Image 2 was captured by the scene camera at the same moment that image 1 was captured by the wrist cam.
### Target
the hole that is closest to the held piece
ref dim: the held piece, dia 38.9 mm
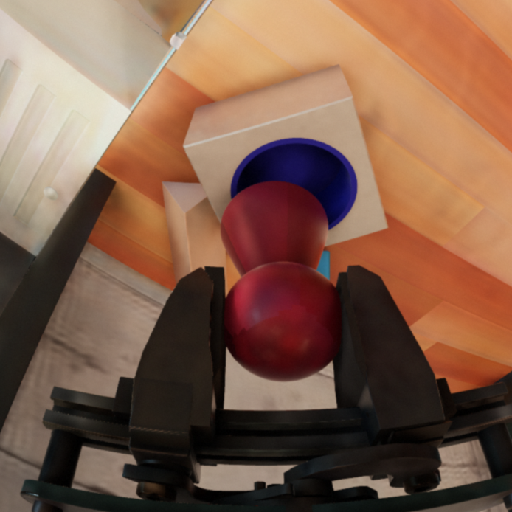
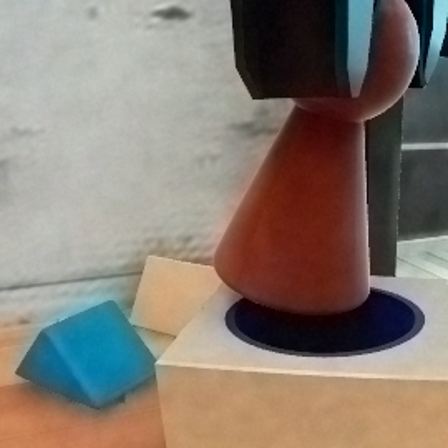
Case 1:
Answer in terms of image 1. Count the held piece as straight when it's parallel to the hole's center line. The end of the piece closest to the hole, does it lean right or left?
It leans left.
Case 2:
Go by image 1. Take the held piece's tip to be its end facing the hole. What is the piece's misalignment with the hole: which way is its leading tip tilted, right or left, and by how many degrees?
Left, 2 degrees
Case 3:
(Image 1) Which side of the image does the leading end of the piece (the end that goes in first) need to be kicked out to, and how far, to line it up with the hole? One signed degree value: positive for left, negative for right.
-2°
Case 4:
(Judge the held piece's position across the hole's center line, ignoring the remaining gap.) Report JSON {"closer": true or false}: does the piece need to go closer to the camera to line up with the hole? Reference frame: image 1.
{"closer": true}
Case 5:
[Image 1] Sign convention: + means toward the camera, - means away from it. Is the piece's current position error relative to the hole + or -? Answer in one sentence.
The error is -.
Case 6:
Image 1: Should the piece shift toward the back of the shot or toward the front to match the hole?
Toward the front
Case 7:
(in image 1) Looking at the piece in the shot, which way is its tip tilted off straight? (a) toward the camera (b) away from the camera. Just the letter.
b
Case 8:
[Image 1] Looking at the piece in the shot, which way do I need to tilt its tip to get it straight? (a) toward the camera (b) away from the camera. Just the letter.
a
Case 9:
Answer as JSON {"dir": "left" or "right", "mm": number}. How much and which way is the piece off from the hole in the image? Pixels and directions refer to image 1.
{"dir": "left", "mm": 7.9}
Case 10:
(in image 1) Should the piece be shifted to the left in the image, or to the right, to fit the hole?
It should be shifted to the right.
